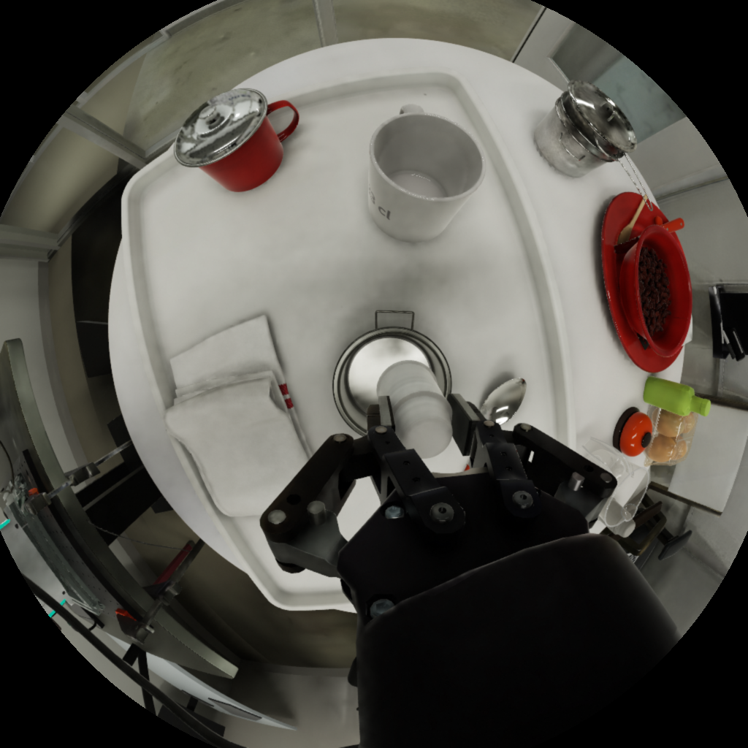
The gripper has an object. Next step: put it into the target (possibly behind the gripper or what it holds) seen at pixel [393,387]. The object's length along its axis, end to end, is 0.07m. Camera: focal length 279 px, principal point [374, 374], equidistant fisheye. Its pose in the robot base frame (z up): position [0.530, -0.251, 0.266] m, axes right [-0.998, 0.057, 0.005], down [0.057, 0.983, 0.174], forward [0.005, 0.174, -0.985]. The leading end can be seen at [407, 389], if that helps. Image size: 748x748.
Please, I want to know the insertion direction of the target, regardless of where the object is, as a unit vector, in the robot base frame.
[0.00, 0.00, -1.00]

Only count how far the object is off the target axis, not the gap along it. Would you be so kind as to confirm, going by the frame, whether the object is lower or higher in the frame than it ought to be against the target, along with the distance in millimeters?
Higher, 4 mm

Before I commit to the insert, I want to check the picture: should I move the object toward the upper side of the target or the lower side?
Move it toward the lower side in the picture.

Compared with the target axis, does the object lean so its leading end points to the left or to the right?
left

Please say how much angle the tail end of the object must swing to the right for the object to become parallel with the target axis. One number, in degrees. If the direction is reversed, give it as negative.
-3

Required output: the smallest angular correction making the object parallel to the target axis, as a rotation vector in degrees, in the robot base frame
[10, 2, 0]

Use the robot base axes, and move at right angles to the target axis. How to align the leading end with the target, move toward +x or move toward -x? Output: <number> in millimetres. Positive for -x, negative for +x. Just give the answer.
-9

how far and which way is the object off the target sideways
9 mm right

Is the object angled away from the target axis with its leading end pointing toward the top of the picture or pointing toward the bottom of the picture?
up
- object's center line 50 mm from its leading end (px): [420, 422]
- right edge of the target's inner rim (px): [446, 387]
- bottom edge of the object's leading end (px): [405, 416]
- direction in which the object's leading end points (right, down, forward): [-0.06, -0.34, 0.94]
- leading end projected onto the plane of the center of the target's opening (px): [404, 383]
